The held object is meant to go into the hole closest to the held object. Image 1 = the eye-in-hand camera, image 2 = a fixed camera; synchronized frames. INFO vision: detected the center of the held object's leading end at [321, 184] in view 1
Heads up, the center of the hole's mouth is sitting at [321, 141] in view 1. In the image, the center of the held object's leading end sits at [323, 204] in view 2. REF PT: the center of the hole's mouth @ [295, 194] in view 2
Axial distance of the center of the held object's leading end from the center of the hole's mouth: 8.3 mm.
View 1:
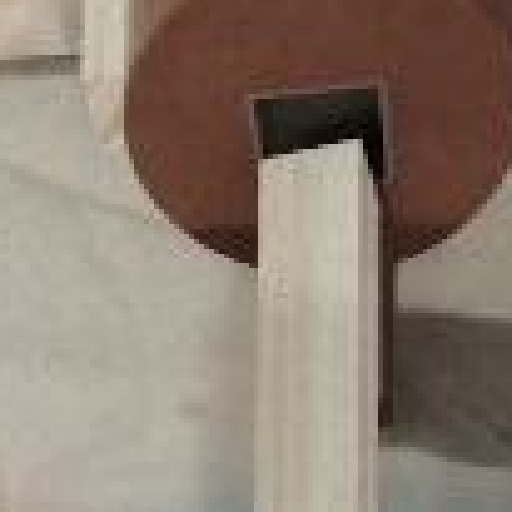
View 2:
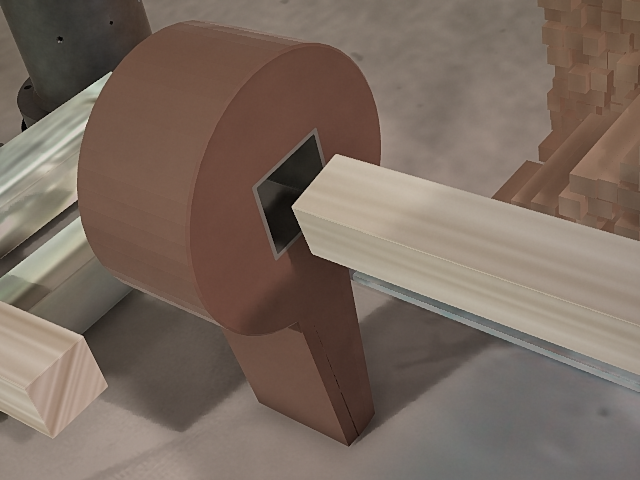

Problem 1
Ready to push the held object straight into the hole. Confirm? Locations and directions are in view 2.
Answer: No. Twist the held object 7 degrees clockwise, as seen from its back end. Then slide it straight in.

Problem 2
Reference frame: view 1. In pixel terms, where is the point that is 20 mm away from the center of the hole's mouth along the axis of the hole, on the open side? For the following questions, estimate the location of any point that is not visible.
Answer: [321, 242]

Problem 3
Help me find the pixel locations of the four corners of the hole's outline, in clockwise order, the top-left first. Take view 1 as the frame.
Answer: [251, 100], [378, 85], [386, 178], [270, 191]

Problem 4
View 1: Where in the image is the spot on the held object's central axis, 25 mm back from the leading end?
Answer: [320, 313]

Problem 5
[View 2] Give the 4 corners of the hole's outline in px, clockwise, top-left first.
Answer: [256, 188], [314, 133], [331, 199], [277, 254]

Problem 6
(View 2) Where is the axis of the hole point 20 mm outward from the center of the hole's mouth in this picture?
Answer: [363, 216]

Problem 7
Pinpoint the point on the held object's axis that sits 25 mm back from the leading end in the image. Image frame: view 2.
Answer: [413, 233]

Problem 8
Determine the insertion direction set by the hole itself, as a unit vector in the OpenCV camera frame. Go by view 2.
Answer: [-0.78, -0.27, 0.56]

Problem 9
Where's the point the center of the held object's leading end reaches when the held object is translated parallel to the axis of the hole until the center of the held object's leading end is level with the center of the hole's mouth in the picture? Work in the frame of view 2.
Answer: [296, 195]

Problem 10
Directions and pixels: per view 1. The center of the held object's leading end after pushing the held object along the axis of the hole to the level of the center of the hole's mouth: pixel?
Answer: [321, 142]
